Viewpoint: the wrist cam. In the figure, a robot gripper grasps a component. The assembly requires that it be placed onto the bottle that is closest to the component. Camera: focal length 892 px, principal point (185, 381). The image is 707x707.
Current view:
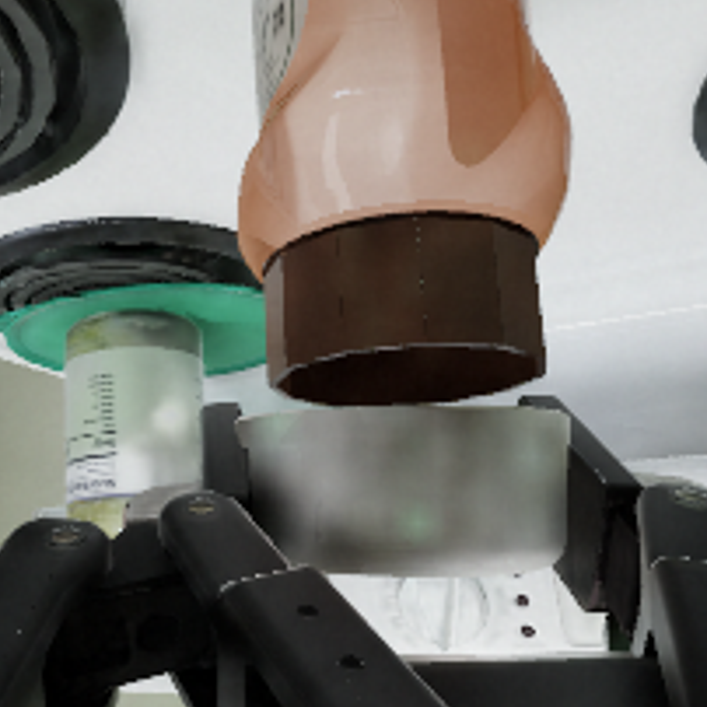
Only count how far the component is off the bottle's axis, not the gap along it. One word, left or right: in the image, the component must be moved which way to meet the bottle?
right
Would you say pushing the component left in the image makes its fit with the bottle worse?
Yes
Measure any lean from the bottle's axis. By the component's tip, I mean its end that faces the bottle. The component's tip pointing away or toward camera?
toward
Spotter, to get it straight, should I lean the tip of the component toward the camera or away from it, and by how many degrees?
Away from the camera, 7°
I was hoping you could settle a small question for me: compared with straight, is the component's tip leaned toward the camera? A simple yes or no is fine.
Yes
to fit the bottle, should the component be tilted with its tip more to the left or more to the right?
left
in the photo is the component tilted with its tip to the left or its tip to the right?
right
